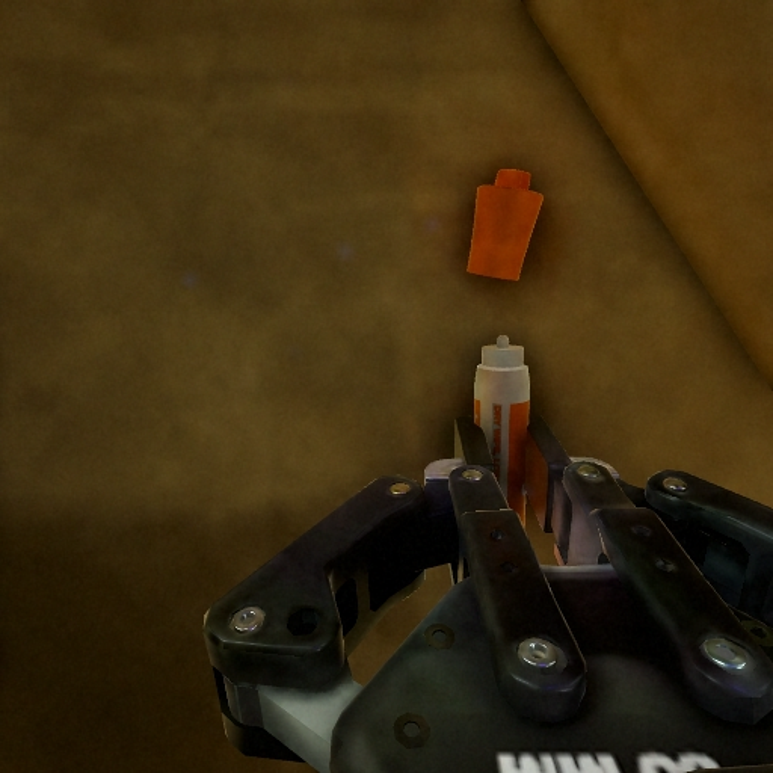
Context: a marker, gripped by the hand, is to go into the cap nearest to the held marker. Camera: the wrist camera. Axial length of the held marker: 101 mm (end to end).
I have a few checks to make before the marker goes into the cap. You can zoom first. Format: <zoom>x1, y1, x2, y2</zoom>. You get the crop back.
<zoom>410, 180, 690, 460</zoom>
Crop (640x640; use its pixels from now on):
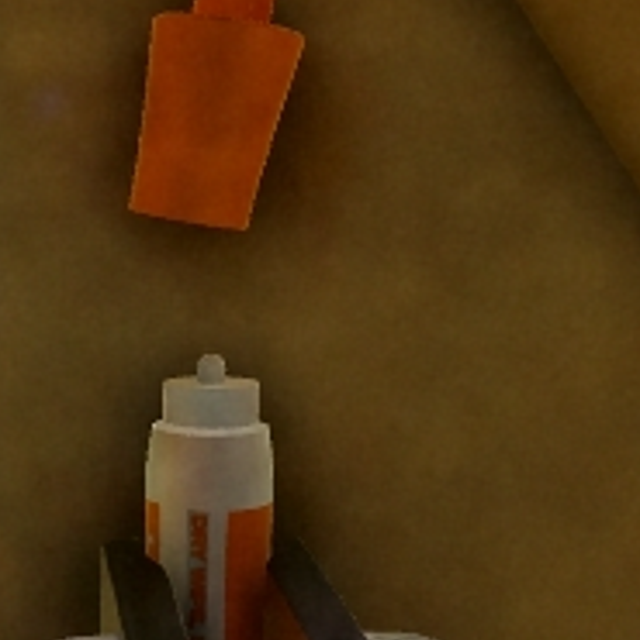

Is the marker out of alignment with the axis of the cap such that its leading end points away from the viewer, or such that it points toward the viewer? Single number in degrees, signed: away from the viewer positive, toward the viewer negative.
3

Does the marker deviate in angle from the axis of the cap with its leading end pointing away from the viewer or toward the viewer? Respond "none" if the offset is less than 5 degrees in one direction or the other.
none

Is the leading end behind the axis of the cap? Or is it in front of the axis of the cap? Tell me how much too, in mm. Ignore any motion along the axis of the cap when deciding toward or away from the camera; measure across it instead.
Hard to tell from this view: somewhere between 10.0 mm in front and 19.0 mm behind. I'd look again from closer, or from another side.

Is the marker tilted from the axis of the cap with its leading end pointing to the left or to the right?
Left

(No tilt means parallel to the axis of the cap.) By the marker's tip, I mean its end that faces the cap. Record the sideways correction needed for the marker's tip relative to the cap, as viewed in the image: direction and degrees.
Right, 11°
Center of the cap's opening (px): [187, 218]
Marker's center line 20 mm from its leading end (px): [207, 496]
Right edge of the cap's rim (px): [241, 227]
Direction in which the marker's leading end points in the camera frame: [-0.03, -0.98, -0.22]
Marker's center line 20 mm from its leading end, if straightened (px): [179, 491]
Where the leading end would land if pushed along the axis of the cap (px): [241, 226]
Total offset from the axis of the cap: 7.2 mm
